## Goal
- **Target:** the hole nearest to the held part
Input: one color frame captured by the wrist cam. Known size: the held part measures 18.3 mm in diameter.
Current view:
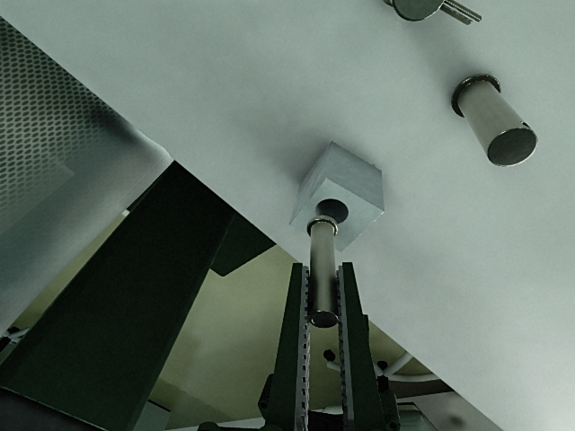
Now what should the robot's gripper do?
Swing the held part's tail end 6 degrees left, pivoting on its leading end. Move the held part 4.6 mm right and 2.0 mm farther from the camera. Then guide it straight in.

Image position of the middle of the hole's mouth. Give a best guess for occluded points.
(331,212)

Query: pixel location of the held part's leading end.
(322,226)

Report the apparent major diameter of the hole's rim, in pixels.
34 px

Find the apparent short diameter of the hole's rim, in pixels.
26 px

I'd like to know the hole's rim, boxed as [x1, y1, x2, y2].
[314, 198, 348, 224]

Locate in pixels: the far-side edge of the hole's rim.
(329,224)

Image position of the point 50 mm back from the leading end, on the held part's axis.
(323,294)

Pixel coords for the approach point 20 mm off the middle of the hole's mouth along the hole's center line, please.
(329,233)

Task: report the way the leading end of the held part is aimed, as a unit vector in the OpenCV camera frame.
[0.07, -0.62, 0.78]

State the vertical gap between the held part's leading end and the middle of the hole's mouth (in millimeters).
17.4 mm

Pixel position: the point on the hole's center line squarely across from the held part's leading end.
(329,230)

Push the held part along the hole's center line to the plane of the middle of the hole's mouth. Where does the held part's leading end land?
(324,208)
